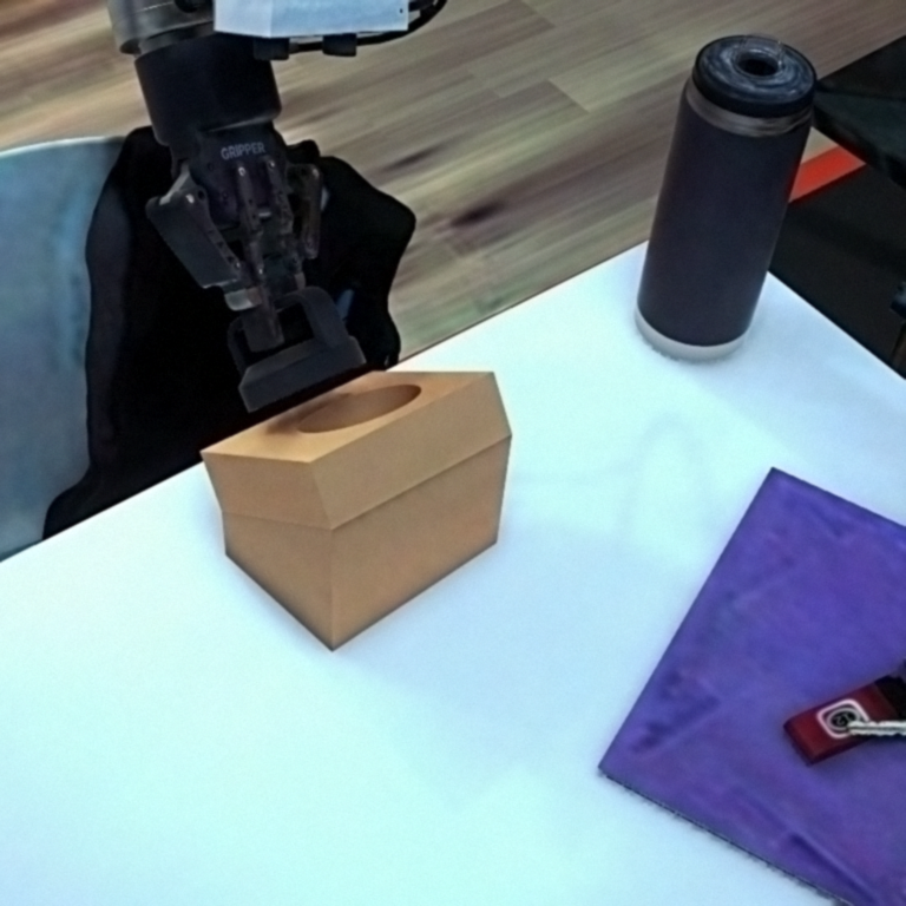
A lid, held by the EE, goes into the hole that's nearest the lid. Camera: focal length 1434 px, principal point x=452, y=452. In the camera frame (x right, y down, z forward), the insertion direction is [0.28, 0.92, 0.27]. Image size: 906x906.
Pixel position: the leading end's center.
x=307, y=387
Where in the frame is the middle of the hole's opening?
x=359, y=408
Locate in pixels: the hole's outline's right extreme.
x=420, y=388
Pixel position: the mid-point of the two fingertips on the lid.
x=283, y=343
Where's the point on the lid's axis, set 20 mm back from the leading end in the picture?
x=294, y=356
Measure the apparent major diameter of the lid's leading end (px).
128
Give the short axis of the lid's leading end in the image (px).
0
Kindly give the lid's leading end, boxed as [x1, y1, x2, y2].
[248, 362, 365, 412]
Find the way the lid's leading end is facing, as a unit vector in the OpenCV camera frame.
[0.39, 0.92, 0.08]
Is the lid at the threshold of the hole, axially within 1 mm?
No
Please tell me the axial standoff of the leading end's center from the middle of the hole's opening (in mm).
18.2
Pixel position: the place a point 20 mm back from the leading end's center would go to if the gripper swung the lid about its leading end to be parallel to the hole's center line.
x=297, y=355
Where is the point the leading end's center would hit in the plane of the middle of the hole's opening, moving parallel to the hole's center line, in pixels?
x=317, y=415
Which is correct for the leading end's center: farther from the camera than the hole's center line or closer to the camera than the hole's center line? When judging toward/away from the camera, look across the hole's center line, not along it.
Farther
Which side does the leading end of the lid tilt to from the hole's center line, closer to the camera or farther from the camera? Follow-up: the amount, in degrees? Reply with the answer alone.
12° closer
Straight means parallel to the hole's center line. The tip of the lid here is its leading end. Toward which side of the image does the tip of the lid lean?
Right
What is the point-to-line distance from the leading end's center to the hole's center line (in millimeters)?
29.5
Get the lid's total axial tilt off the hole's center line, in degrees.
13
